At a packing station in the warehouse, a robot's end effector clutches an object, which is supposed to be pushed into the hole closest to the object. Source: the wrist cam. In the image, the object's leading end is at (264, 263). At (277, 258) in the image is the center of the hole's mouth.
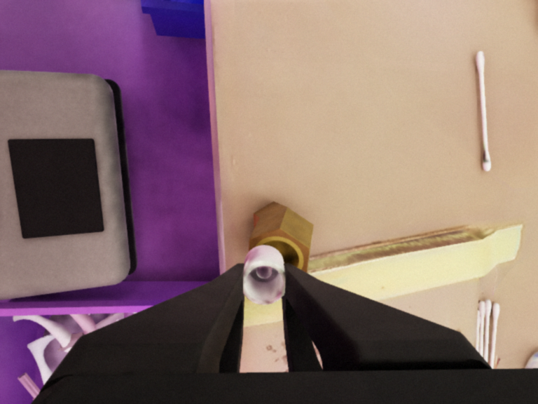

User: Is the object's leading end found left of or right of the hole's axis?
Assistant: left
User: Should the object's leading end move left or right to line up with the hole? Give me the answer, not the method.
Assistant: right
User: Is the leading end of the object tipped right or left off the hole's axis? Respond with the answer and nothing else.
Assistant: left
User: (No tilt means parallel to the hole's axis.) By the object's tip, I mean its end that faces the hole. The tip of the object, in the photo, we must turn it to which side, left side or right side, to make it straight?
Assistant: right
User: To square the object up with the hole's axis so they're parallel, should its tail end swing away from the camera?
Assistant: yes
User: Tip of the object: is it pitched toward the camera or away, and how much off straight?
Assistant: Away, 15°
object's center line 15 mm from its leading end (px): (264, 280)
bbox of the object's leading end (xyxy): [244, 244, 283, 281]
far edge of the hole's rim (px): (272, 274)
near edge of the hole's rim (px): (283, 241)
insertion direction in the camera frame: [0.20, -0.40, 0.89]
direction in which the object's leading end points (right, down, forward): [-0.02, -0.21, 0.98]
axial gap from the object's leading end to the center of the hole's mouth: 4.4 mm
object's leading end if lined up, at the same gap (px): (275, 265)
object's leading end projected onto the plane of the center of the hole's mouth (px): (266, 257)
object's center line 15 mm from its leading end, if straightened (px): (254, 287)
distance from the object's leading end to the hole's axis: 4.9 mm
